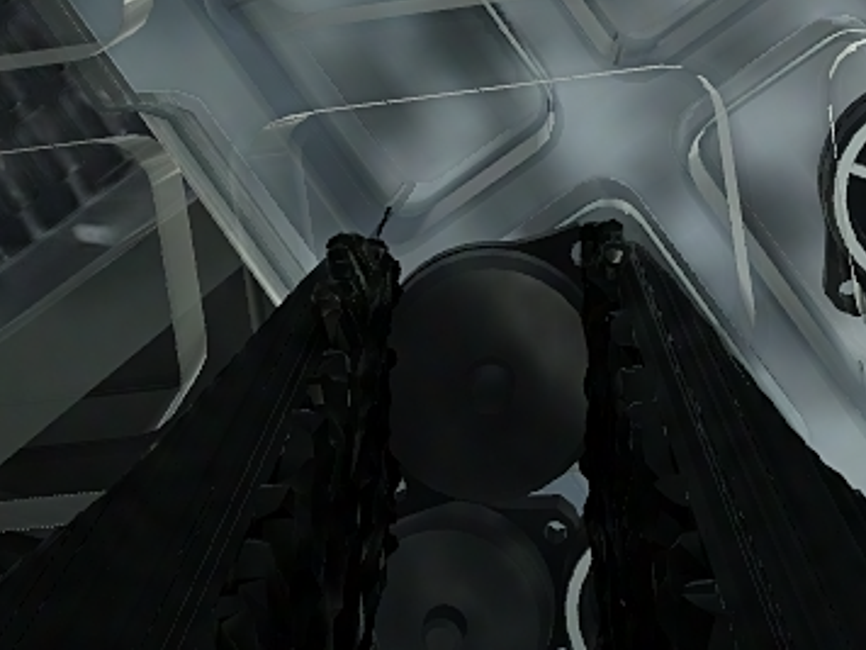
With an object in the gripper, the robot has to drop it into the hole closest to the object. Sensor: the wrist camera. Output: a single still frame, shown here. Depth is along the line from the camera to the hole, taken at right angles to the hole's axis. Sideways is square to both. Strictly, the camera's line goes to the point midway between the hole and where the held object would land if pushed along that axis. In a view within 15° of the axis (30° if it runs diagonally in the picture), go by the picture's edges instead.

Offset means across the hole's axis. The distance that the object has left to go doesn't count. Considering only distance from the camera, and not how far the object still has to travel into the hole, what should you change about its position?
Move it closer to the camera
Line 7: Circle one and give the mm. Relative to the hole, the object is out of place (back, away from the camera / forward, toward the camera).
Back, away from the camera, 7.0 mm
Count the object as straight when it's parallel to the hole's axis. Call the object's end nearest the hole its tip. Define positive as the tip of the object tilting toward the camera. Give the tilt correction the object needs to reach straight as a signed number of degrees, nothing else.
10
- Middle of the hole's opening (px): (493, 247)
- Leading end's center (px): (489, 362)
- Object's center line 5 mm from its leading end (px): (489, 377)
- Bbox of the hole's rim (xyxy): [228, 57, 767, 428]
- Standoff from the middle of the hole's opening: 4.9 mm
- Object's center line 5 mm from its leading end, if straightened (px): (479, 386)
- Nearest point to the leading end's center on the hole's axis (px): (484, 264)
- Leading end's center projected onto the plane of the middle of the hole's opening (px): (498, 340)
